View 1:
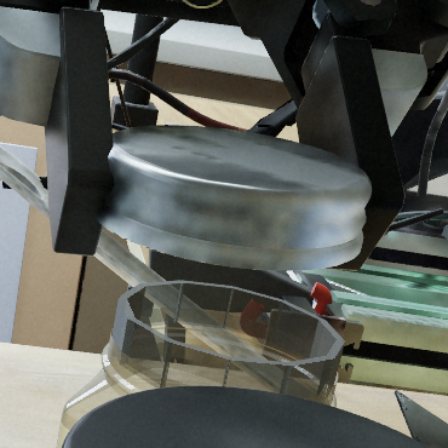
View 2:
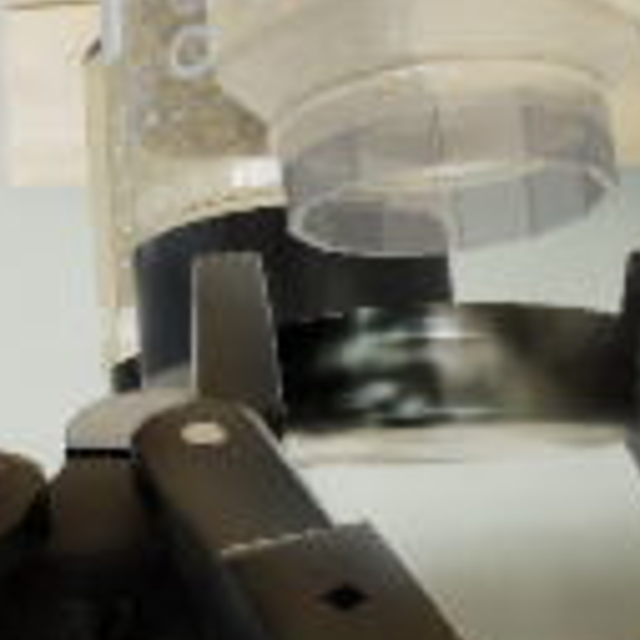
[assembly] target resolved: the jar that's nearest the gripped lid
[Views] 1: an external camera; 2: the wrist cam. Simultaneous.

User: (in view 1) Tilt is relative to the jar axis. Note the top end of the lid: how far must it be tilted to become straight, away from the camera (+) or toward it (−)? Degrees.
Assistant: 3°

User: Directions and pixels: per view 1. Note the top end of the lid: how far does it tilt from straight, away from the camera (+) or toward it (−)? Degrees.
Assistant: -3°

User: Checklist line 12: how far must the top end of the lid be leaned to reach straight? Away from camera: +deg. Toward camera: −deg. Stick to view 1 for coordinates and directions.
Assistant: 3°

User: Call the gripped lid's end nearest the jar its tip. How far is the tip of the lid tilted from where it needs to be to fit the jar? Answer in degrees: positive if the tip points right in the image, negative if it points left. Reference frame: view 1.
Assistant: +2°

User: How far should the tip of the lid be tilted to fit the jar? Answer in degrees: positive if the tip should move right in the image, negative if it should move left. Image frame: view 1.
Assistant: -2°

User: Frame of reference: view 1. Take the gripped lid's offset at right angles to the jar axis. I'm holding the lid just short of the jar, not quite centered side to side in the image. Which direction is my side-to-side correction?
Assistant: Rightward.

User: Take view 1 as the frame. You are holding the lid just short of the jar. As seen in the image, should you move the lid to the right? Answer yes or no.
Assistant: Yes

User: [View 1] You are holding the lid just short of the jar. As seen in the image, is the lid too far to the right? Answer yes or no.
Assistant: No

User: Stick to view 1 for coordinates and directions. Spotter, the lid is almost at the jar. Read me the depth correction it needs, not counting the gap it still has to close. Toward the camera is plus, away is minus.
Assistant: +1 mm

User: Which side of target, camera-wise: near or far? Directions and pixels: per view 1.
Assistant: Far.
